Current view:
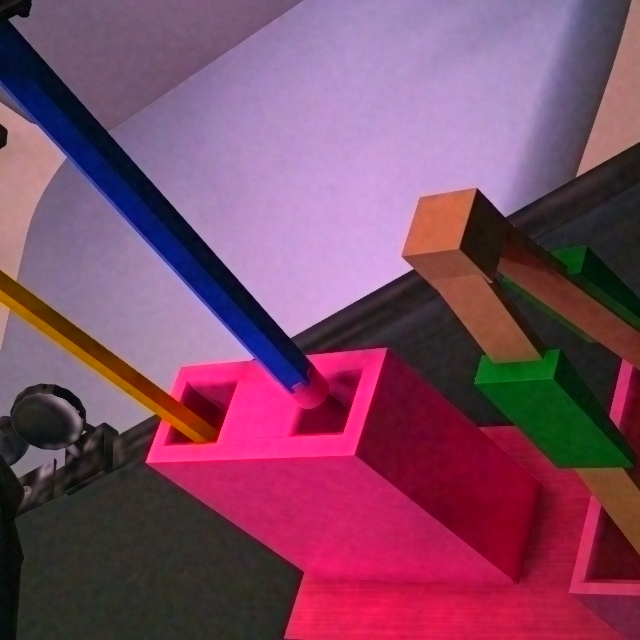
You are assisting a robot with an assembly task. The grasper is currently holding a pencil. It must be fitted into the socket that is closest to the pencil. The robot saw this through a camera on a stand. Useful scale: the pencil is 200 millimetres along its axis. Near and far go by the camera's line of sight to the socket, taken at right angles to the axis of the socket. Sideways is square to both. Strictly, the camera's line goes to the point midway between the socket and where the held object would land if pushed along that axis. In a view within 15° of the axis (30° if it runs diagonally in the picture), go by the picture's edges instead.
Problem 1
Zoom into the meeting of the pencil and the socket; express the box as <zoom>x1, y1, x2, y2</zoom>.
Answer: <zoom>200, 300, 410, 510</zoom>
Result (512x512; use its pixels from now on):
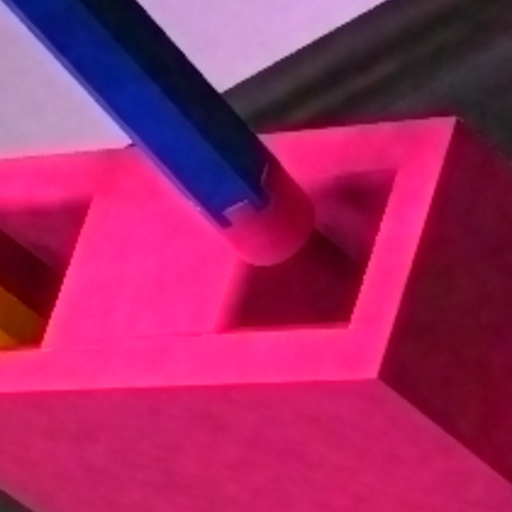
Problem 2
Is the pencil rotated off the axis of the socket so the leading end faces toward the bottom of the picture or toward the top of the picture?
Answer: Down
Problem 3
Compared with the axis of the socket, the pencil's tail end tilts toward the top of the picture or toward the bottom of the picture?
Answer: Up
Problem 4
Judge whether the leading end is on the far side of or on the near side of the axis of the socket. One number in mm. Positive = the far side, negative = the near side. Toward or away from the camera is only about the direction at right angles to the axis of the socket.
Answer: 0.0
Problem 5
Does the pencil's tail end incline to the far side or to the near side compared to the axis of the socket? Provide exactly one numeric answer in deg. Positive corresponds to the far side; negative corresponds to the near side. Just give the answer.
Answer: -9
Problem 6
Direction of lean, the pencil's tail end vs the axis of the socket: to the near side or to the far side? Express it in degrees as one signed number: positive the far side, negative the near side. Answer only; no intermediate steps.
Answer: -9
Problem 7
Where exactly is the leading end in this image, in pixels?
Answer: (278, 230)
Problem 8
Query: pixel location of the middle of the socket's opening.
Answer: (304, 251)
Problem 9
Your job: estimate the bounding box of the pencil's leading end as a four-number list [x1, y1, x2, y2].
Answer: [238, 191, 319, 270]
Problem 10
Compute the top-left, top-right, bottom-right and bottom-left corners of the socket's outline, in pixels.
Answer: (265, 182), (394, 171), (346, 323), (216, 330)
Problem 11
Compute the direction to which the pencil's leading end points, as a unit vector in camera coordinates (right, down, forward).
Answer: [0.45, 0.53, 0.72]
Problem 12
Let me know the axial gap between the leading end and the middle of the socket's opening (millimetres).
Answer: 5.1 mm
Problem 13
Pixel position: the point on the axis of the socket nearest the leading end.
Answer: (278, 230)
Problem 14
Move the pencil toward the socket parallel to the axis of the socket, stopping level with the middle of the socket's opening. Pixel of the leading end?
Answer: (304, 251)
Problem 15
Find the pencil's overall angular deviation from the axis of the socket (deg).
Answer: 10°
